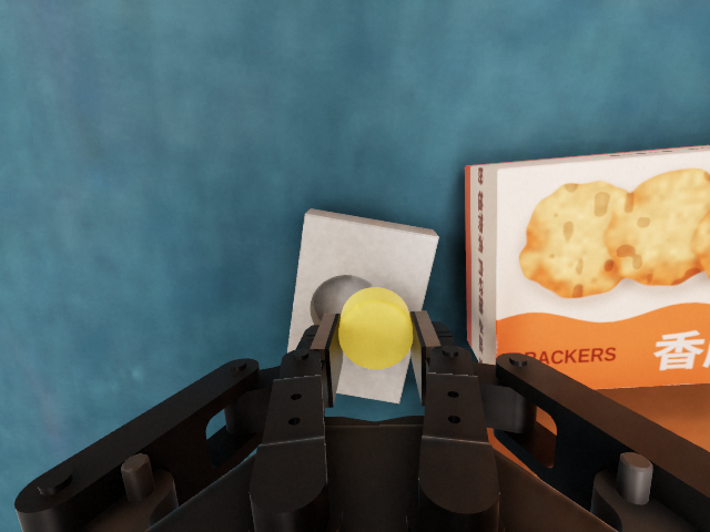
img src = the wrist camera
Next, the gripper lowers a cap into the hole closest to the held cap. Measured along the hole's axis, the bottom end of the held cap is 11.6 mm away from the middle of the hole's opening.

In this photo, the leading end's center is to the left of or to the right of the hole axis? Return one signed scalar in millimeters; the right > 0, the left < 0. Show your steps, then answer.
Leading end at (375, 320), hole at (346, 310)
Gap along the axis ≈ 11.6 mm
Pushed straight in, it lands at (374, 309)
Its miss has a component of 28.0 px to the right
Scale that way ≈ 2.09 px/mm
Offset = 28.0 / 2.09 = 13.4 mm
=> +13.4

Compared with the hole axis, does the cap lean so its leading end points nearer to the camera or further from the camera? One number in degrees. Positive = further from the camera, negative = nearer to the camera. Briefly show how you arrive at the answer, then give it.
Leading end at (375, 320)
10 mm back along its center line: (375, 329)
If it were straight, that would be at (375, 330)
The difference has a component of 1.3 px nearer to the camera
At about 2.16 px/mm, that's 1.3 / 2.16 = 0.6 mm
Its tail end leans asin(0.6 / 10) = 3° that way, so its leading end points further from the camera
=> +3

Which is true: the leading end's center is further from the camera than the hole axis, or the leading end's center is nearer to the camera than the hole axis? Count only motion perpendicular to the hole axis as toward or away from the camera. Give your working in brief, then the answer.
Leading end at (375, 320), hole at (346, 310)
Gap along the axis ≈ 11.6 mm
Pushed straight in, it lands at (374, 309)
Its miss has a component of 2.4 px nearer to the camera
Scale that way ≈ 1.93 px/mm
Offset = 2.4 / 1.93 = 1.2 mm
=> Nearer

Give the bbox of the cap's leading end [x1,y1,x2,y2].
[340, 287, 409, 351]

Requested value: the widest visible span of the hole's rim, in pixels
74 px

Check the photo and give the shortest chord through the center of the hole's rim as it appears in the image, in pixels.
68 px

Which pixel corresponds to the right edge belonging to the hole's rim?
(384, 312)

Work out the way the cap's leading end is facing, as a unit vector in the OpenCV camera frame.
[0.04, -0.23, 0.97]

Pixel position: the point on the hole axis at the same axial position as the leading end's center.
(345, 320)

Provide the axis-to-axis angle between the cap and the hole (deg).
3 degrees
